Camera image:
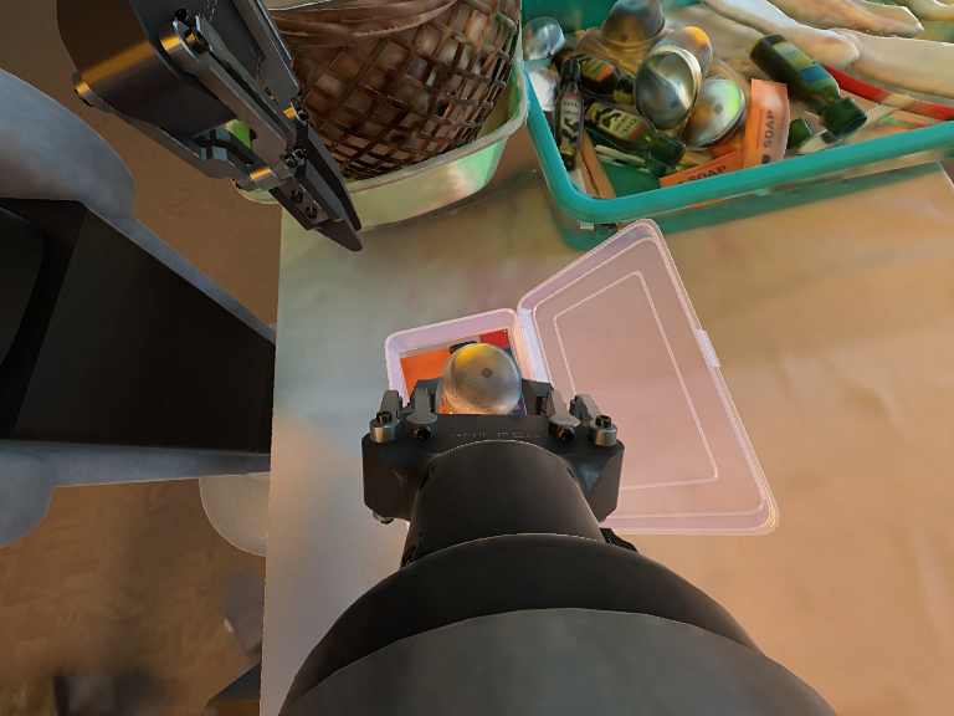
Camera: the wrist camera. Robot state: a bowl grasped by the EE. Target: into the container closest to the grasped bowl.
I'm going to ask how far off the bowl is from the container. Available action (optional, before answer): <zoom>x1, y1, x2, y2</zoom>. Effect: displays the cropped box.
<zoom>260, 190, 730, 660</zoom>
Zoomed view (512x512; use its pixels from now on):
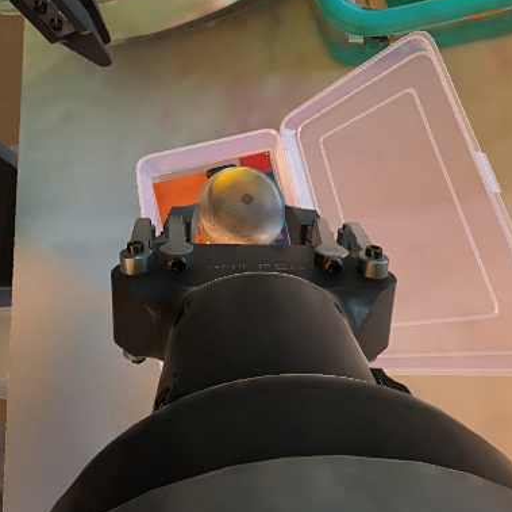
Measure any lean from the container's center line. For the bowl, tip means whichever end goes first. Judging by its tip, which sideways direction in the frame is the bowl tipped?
Left
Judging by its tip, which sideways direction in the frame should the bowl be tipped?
Right
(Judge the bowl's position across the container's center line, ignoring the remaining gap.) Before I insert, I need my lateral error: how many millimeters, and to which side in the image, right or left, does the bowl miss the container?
10.8 mm, right
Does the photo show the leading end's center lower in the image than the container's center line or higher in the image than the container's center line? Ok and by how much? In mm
25.8 mm higher
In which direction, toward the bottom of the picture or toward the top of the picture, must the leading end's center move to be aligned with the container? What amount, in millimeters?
25.8 mm down
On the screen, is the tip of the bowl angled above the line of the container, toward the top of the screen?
No
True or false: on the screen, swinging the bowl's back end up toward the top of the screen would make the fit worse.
True
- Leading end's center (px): (240, 208)
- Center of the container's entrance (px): (226, 251)
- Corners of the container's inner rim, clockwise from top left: (136, 159), (276, 128), (335, 364), (167, 398)
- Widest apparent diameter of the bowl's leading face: 90 px
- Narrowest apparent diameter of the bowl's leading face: 86 px
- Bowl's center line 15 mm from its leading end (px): (242, 201)
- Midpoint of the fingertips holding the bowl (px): (241, 207)
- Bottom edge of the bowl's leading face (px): (241, 253)
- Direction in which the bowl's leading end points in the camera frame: [-0.04, 0.34, 0.94]
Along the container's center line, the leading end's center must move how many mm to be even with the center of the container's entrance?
Can't tell exactly when looking along the axis: about 0 to 22 mm. A look from the side would help.
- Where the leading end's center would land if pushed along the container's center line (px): (242, 212)
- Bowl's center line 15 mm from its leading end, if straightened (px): (238, 202)
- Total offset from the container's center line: 28.0 mm
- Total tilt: 9°
